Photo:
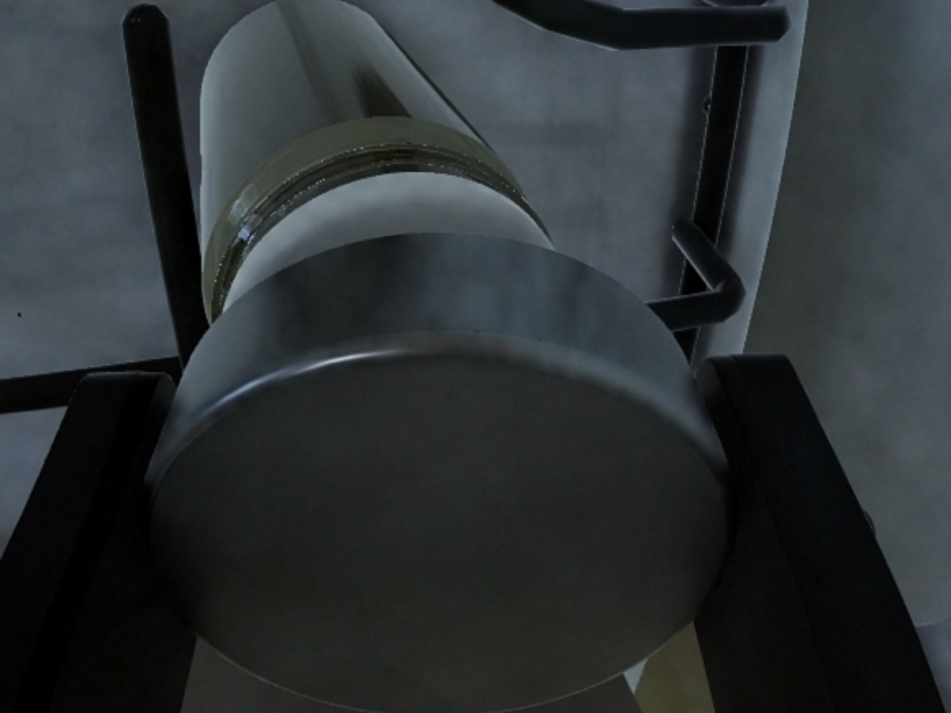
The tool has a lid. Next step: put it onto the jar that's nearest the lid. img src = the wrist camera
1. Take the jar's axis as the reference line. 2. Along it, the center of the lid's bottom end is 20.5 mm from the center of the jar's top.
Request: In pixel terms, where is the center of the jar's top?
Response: (405,356)
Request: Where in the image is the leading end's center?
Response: (437,462)
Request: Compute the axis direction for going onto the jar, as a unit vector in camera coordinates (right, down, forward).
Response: [-0.25, -0.49, 0.83]
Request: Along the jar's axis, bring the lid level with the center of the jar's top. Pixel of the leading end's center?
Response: (385,327)
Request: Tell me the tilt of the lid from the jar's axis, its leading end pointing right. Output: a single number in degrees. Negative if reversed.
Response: 14
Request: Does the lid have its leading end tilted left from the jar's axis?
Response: No
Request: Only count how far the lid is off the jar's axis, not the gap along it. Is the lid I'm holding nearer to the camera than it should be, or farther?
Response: It's nearer than it should be.
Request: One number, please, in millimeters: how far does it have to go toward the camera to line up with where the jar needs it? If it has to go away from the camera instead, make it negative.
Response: -4.6 mm
